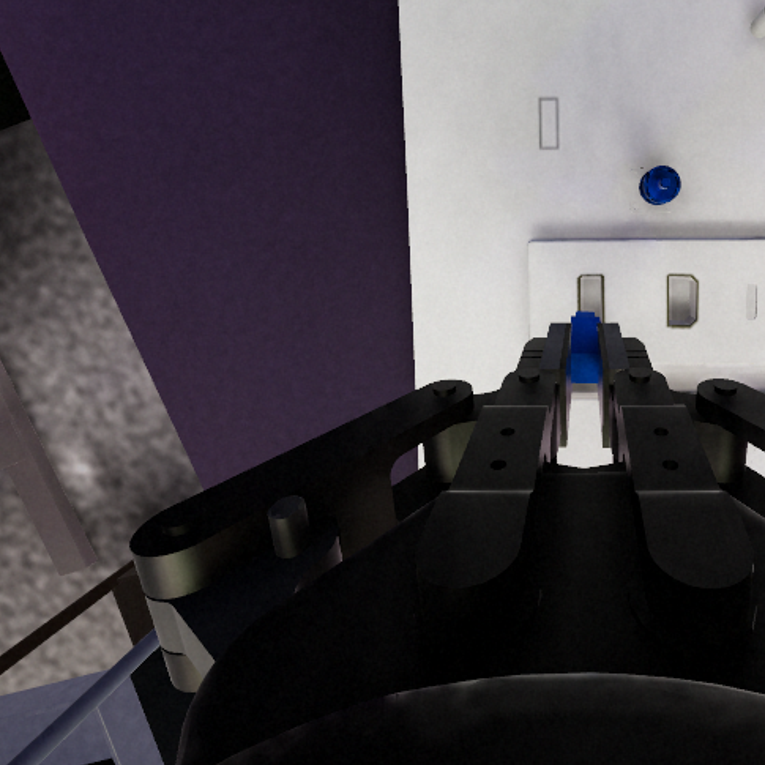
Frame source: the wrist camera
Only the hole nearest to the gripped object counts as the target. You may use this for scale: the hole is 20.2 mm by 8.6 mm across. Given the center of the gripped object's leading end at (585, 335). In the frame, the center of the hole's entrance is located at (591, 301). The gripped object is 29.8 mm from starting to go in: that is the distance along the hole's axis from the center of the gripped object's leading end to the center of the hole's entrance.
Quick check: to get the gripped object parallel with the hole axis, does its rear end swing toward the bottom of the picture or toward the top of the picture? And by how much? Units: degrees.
11° up
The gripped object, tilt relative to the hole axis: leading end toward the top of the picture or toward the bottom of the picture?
up
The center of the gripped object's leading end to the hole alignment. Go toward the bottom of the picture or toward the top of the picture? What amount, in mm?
7.8 mm up
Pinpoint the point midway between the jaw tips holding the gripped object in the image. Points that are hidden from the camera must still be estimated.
(584, 360)
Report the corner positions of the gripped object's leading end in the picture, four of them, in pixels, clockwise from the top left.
(575, 311), (594, 310), (594, 359), (576, 359)
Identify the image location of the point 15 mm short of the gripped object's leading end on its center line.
(586, 353)
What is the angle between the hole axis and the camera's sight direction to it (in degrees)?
8
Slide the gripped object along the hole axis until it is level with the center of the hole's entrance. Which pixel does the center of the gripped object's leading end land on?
(584, 320)
